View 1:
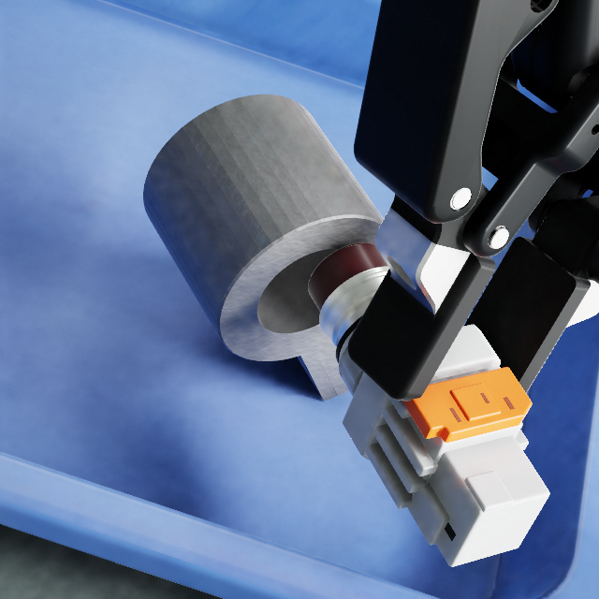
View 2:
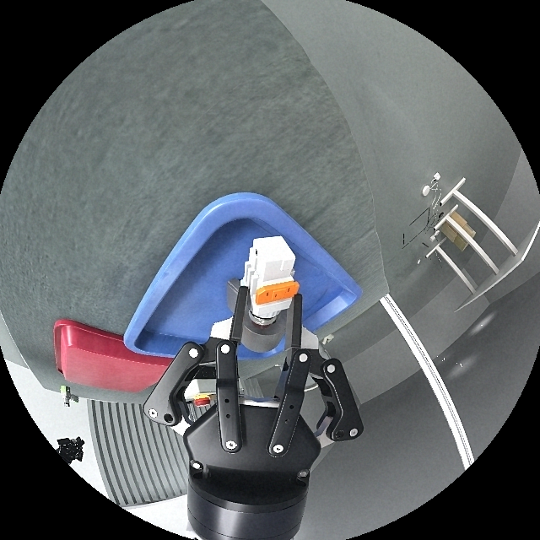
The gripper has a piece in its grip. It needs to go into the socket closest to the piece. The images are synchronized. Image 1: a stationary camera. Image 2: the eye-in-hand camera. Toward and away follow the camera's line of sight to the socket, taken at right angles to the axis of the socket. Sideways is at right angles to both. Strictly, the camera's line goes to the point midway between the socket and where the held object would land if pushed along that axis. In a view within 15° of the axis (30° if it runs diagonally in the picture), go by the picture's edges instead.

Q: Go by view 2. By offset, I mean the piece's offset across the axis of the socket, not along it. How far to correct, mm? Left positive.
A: -2 mm
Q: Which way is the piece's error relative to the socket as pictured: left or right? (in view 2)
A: Left
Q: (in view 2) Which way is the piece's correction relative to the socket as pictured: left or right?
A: Right
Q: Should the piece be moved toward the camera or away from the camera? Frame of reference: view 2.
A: away from the camera
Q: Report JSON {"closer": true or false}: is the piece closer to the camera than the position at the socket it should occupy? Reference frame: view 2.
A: {"closer": true}
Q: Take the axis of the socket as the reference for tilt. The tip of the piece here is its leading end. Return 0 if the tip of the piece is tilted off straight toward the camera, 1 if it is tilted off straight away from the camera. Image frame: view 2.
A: 0
